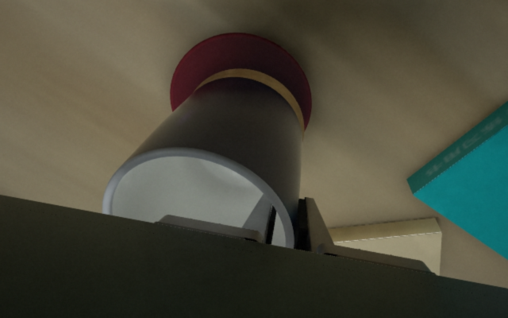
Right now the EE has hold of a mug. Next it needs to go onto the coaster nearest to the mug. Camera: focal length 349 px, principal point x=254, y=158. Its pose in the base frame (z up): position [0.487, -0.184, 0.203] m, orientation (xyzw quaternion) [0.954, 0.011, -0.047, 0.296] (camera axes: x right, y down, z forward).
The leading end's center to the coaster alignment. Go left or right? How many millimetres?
6 mm left
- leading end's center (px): x=243, y=128
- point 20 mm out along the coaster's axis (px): x=235, y=121

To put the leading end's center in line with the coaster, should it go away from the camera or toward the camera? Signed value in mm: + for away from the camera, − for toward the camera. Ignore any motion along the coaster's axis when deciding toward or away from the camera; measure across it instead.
-11

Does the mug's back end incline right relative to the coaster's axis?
no
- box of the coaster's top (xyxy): [170, 34, 311, 164]
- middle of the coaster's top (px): x=239, y=106

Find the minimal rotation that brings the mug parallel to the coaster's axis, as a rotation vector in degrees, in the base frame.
[4, 4, 0]
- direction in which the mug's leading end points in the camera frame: [0.17, -0.49, 0.85]

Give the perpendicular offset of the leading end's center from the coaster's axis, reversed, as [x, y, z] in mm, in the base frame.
[-3.1, 12.1, 0.0]

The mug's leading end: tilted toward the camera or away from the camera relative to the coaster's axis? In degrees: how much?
3 degrees away

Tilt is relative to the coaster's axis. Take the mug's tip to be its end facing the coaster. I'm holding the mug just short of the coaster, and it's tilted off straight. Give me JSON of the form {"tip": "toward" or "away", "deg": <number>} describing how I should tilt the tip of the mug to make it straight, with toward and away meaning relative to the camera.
{"tip": "toward", "deg": 3}

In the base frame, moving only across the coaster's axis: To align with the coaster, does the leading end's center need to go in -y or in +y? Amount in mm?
12 mm +y
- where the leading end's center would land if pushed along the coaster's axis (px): x=244, y=123
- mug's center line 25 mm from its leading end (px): x=235, y=146
